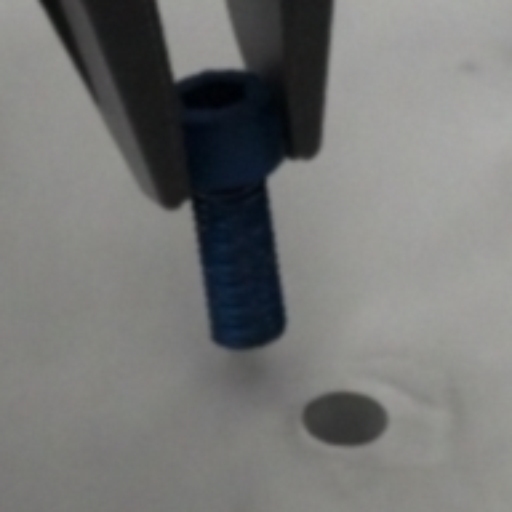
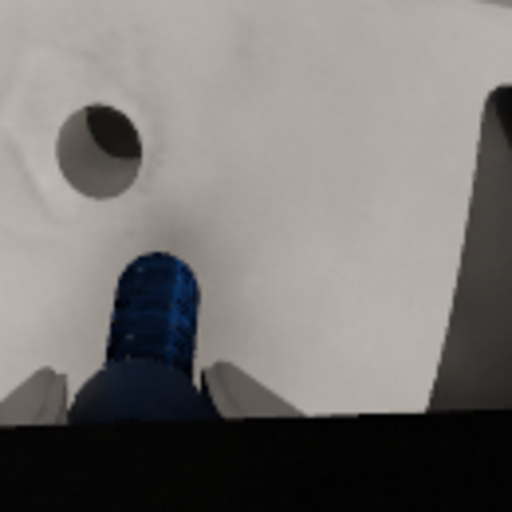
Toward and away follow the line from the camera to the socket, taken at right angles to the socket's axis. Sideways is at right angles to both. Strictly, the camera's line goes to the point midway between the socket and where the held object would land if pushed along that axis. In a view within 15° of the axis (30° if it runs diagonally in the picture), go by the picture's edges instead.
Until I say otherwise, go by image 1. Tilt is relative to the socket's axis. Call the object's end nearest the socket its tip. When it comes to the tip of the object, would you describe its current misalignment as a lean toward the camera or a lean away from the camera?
Toward
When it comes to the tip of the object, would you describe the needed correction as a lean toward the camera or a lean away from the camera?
Away
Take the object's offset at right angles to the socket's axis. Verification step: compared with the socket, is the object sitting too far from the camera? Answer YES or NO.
YES
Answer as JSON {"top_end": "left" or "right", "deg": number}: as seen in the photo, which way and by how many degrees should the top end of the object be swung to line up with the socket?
{"top_end": "right", "deg": 10}
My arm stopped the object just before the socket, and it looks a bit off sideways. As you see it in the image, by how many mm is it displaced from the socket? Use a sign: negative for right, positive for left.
+11 mm
